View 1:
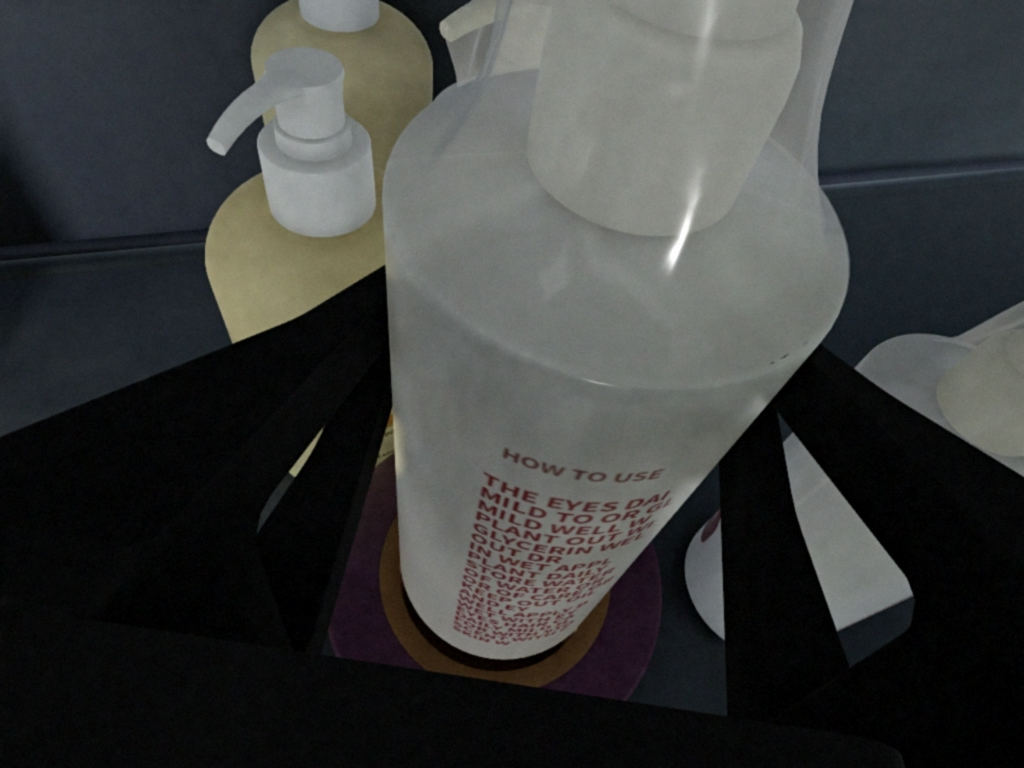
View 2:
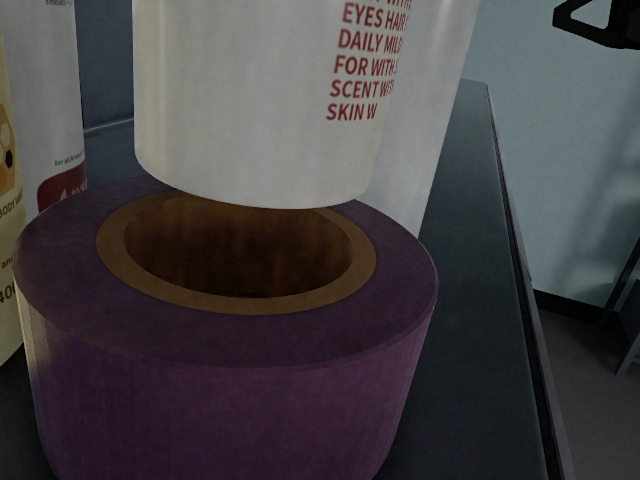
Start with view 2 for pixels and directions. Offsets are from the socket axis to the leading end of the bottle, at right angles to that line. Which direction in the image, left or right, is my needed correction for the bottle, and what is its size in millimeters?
Left, 2 mm
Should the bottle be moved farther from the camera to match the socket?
Yes
